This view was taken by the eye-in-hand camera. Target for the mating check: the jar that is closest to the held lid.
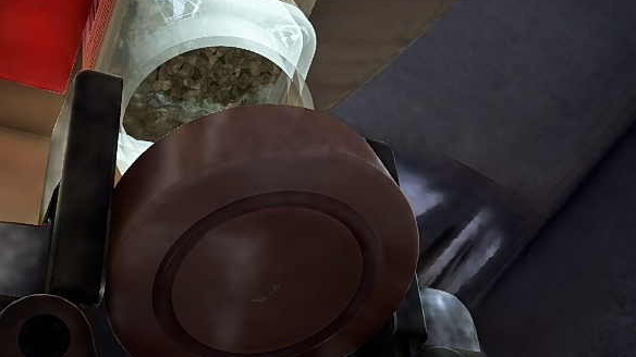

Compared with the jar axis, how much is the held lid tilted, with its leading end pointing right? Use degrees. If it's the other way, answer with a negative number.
0

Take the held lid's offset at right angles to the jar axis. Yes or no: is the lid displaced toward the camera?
No

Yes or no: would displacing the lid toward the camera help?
Yes

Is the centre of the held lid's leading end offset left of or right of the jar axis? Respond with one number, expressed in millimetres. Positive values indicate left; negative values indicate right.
-0.4

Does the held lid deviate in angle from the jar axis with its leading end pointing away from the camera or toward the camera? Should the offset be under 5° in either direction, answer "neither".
neither

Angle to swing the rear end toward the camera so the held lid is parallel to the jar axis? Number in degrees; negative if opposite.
4

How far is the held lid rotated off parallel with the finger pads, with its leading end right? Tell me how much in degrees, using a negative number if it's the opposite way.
-1
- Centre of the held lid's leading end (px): [249, 229]
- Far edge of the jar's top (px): [241, 212]
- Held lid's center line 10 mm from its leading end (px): [265, 274]
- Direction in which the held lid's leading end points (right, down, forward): [-0.23, -0.52, 0.82]
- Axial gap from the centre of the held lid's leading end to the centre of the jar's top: 30.3 mm
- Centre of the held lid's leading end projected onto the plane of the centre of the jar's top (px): [218, 134]
